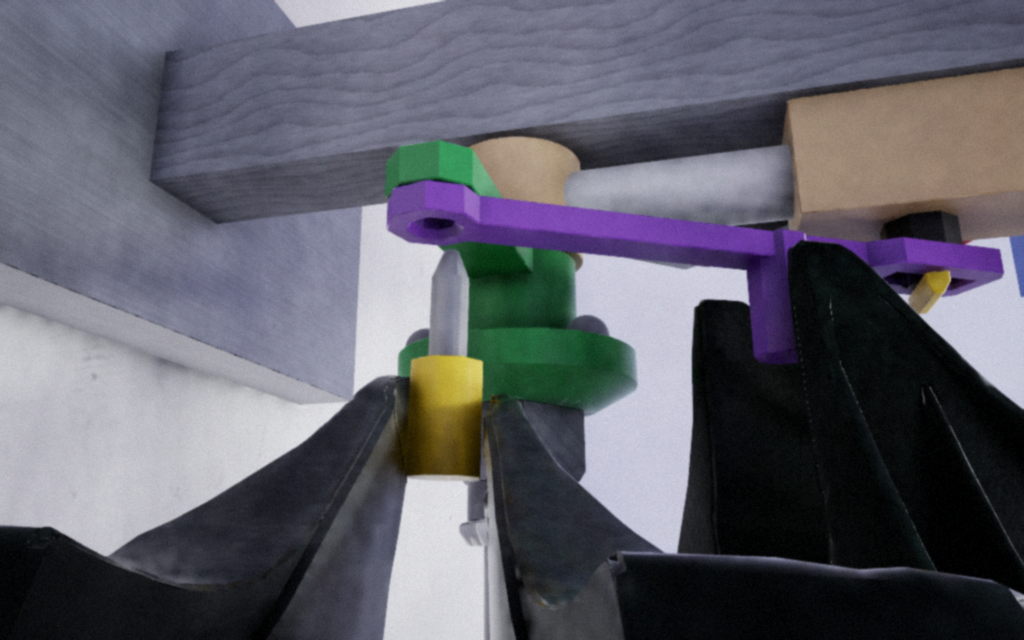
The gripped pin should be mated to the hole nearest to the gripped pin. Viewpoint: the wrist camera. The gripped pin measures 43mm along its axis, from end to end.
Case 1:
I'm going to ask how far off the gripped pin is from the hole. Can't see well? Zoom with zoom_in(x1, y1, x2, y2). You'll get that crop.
zoom_in(350, 180, 580, 410)
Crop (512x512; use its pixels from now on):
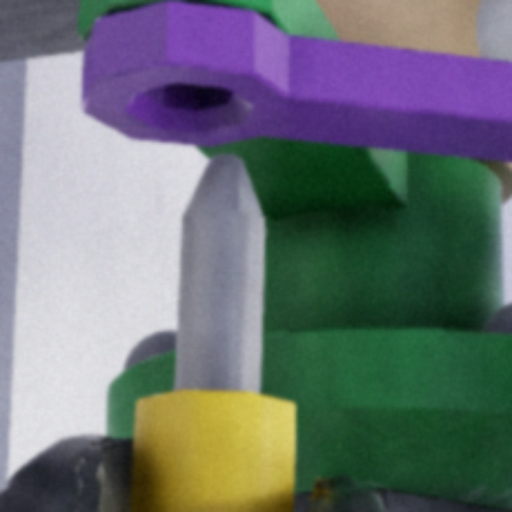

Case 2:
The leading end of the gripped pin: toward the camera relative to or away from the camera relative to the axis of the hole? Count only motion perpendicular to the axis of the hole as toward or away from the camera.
Toward

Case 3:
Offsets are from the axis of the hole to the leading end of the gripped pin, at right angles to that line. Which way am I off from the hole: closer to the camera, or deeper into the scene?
Closer to the camera.

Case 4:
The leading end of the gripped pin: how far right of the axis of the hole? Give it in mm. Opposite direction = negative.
3.3

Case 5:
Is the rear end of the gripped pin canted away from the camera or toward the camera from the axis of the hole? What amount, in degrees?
0 deg

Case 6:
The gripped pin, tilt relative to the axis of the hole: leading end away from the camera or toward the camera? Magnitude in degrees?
0 deg
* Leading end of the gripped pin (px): (226, 158)
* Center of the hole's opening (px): (189, 107)
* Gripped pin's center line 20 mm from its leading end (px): (218, 383)
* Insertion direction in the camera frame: [0.00, -0.96, 0.26]
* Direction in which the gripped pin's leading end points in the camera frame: [0.01, -0.96, 0.27]
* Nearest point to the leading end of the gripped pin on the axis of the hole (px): (187, 165)
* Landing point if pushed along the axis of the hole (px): (227, 99)
